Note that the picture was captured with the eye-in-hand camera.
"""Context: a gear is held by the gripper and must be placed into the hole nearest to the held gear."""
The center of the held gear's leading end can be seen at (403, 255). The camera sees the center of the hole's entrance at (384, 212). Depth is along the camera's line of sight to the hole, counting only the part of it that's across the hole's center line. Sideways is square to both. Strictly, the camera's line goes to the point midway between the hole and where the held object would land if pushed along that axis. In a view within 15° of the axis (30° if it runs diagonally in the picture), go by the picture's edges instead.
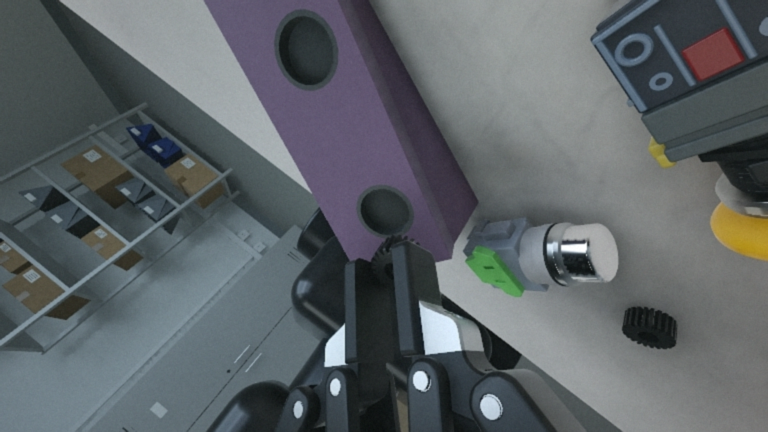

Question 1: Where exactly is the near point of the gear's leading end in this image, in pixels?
(413, 238)
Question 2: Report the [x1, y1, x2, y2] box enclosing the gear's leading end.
[380, 234, 427, 276]
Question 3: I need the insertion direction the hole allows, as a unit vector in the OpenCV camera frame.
[0.29, -0.44, 0.85]
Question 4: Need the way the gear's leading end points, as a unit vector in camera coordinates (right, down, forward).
[0.34, -0.43, 0.84]
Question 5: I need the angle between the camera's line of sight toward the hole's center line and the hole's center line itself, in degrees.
31°
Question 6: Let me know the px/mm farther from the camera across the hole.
1.8
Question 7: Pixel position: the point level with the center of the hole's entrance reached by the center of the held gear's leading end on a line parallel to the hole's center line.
(411, 235)
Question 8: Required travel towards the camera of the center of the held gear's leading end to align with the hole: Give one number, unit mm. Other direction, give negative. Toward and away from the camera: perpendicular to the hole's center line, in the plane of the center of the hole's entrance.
+4.1
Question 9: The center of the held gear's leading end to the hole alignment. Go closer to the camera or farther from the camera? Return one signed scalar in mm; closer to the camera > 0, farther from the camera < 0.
+4.1
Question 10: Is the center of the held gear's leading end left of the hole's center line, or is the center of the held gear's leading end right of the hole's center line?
right
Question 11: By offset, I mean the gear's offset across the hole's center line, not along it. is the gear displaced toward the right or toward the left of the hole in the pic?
toward the right
